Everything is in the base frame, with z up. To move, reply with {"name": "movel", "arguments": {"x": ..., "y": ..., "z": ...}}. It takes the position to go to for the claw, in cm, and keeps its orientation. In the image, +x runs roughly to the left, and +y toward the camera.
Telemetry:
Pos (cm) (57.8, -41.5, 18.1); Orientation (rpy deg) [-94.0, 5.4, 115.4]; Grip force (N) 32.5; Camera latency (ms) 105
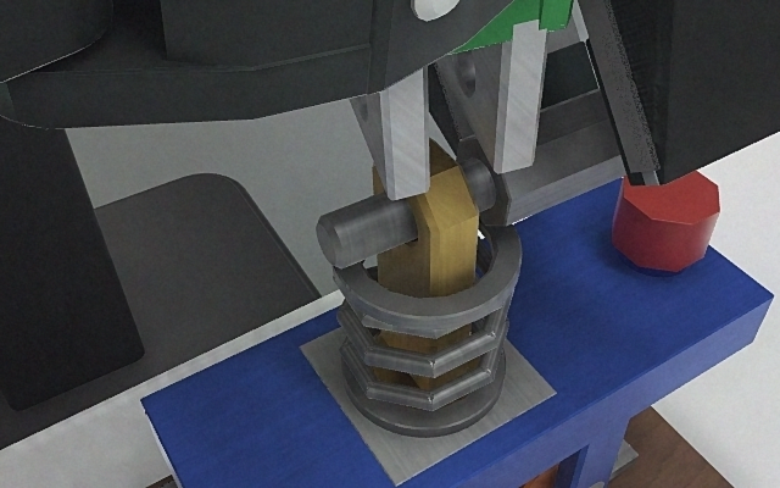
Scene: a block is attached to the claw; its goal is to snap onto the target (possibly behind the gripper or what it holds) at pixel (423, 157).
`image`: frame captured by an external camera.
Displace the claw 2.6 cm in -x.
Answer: {"name": "movel", "arguments": {"x": 55.2, "y": -41.5, "z": 18.1}}
